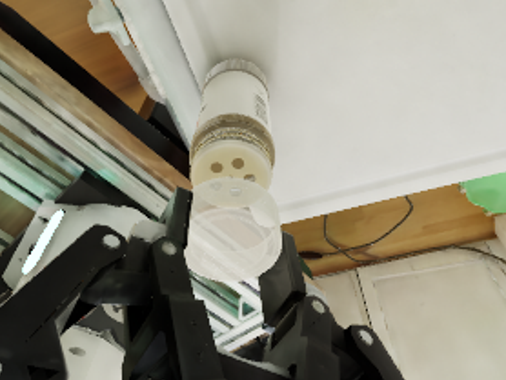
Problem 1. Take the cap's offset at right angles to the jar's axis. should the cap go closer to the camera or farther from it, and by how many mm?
closer to the camera, 5.1 mm
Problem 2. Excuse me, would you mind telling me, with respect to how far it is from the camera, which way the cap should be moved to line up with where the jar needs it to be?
Nearer the camera
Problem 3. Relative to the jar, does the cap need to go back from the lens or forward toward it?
Forward toward the lens, 5.1 mm.
